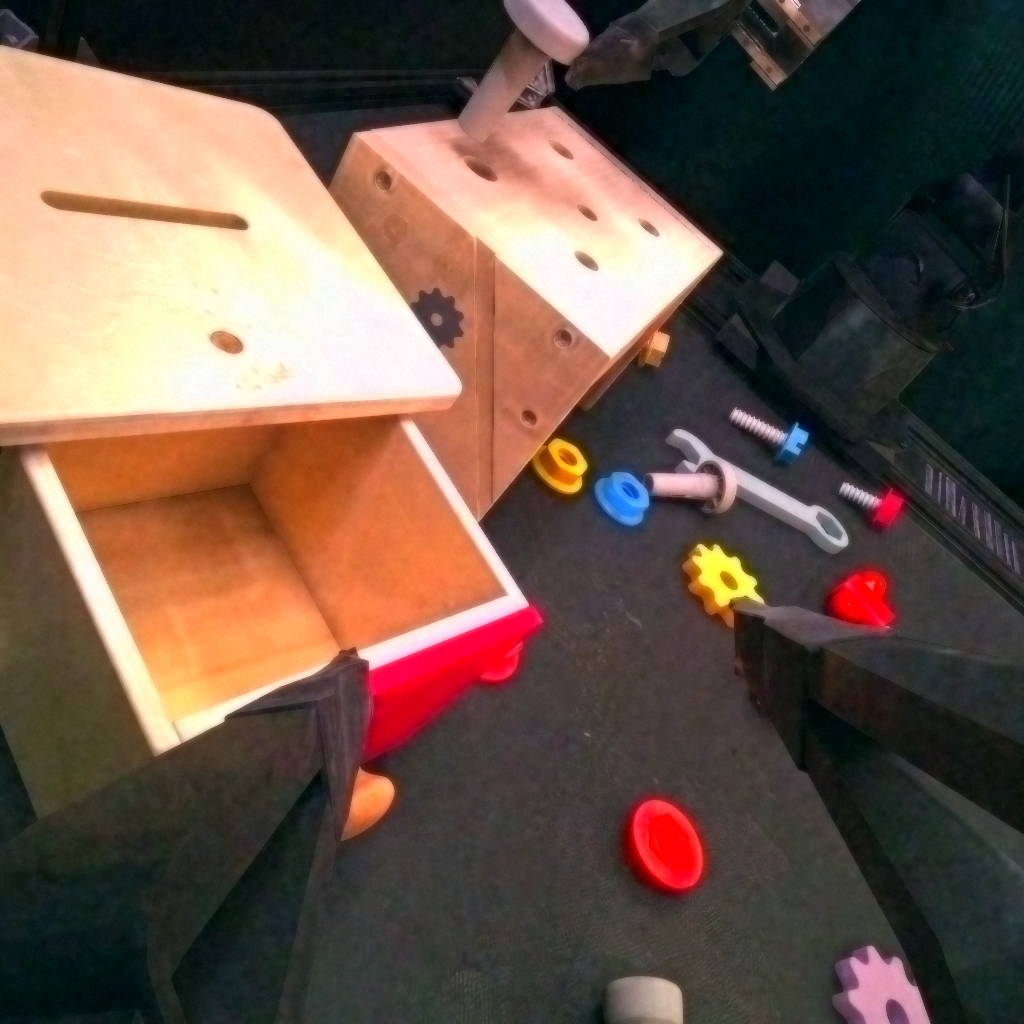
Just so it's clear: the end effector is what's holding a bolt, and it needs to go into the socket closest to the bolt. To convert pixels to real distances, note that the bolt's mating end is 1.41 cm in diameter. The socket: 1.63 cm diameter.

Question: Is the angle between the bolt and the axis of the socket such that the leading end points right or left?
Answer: Left
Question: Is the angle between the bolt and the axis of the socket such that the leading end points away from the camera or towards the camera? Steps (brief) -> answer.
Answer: If it were straight, the bolt would be seen about 72° from end-on
It's seen about 68° from end-on
Its top leans 72 - 68 = 4° towards the camera, so its leading end points away from the camera
Answer: Away
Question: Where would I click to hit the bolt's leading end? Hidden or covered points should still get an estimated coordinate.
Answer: (471, 129)
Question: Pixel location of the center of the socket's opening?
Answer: (480, 168)
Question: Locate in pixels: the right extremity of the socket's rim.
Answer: (497, 179)
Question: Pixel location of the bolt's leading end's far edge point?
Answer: (475, 124)
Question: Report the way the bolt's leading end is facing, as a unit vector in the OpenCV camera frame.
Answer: [-0.59, 0.51, 0.63]
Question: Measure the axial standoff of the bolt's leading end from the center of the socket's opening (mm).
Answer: 11.0 mm
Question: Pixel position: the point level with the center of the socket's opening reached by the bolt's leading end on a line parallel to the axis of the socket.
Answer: (458, 153)
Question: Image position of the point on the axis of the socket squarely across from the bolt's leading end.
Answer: (494, 145)
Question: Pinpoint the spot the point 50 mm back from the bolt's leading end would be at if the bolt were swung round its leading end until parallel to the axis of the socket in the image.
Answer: (537, 11)
